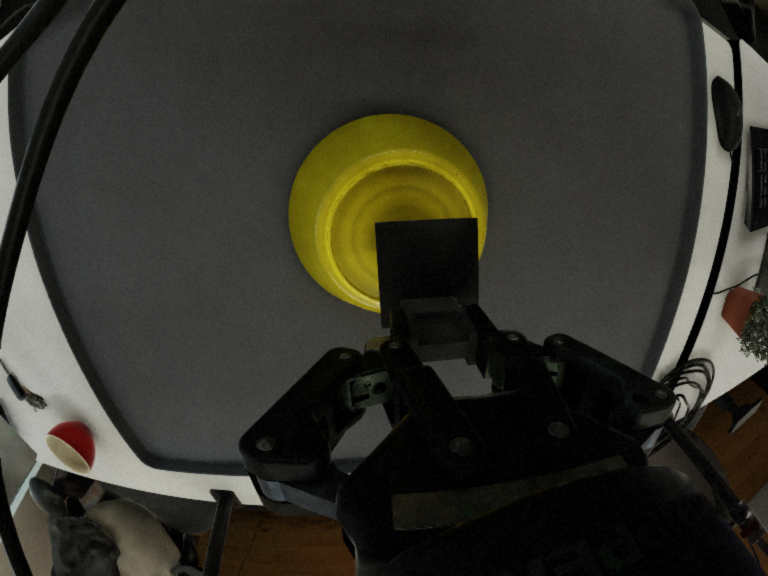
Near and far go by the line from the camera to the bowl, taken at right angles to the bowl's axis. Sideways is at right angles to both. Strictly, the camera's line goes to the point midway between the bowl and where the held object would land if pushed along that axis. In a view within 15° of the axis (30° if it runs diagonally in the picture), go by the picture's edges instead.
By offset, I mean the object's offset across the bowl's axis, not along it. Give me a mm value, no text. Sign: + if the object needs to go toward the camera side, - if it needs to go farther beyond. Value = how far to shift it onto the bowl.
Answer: 10.6
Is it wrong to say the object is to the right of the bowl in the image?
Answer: No
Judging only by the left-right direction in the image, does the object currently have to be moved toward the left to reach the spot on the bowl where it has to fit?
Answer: Yes
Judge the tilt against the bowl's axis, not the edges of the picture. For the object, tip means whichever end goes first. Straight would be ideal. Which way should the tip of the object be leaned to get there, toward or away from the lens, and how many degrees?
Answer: Toward the lens, 8°
